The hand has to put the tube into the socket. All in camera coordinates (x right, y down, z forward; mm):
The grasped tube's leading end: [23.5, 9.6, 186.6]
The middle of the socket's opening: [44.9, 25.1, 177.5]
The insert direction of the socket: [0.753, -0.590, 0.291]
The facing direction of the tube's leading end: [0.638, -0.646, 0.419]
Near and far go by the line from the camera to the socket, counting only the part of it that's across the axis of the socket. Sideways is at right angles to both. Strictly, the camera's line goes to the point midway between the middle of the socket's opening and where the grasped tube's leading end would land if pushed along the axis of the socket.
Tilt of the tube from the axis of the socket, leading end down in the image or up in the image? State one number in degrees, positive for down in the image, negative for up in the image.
-8
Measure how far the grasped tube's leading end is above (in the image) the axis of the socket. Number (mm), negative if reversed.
27.0
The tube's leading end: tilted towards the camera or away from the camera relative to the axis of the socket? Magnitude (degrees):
7° away
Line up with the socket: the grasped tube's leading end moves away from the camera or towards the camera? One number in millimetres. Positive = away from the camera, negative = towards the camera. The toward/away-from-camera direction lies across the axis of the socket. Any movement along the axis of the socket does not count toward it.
-5.5
